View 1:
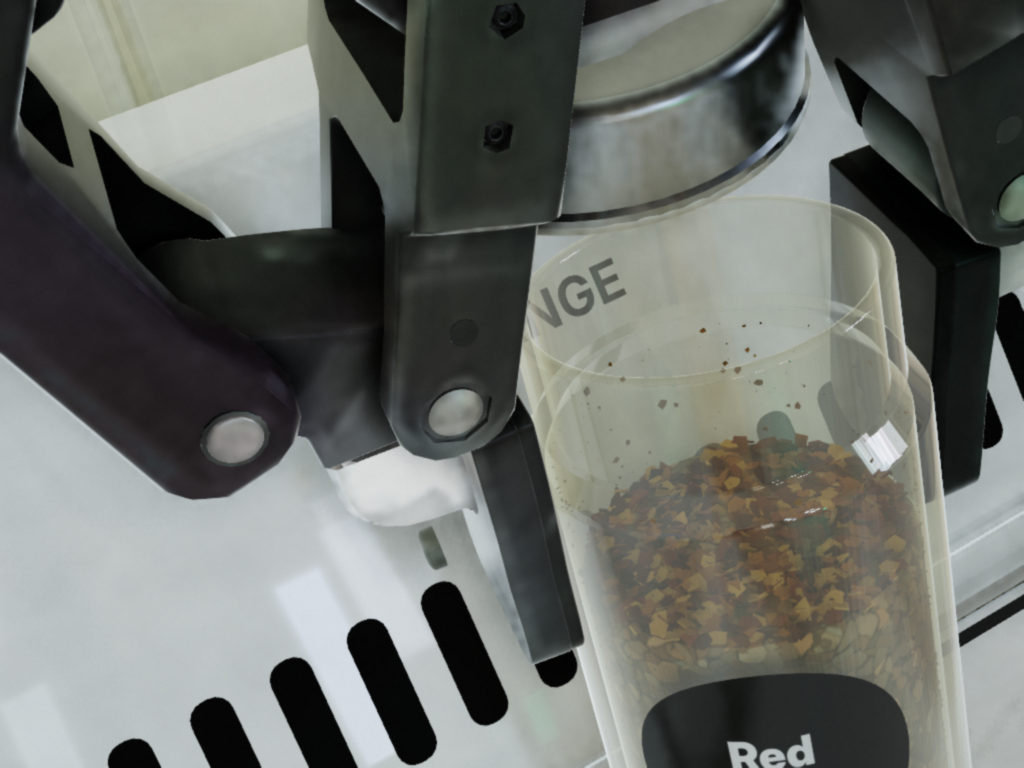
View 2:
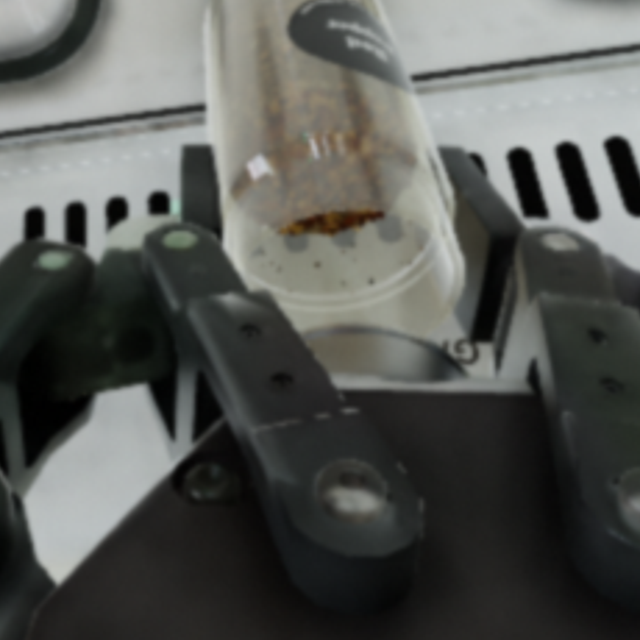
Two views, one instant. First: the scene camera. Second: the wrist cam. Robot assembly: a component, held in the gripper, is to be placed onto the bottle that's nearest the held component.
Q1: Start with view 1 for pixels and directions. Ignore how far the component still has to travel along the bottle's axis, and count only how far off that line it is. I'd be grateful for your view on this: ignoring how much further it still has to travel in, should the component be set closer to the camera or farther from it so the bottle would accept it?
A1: closer

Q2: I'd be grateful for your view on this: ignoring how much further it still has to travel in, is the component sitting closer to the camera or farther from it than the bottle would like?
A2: farther

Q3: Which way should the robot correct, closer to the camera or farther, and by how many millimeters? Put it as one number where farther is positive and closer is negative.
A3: -19.2 mm

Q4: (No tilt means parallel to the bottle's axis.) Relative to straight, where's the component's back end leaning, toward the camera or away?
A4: It's leaning toward the camera.

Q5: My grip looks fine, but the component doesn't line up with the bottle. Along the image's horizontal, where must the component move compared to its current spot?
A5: To the right of it.

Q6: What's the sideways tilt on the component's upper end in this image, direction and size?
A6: Right, 4°
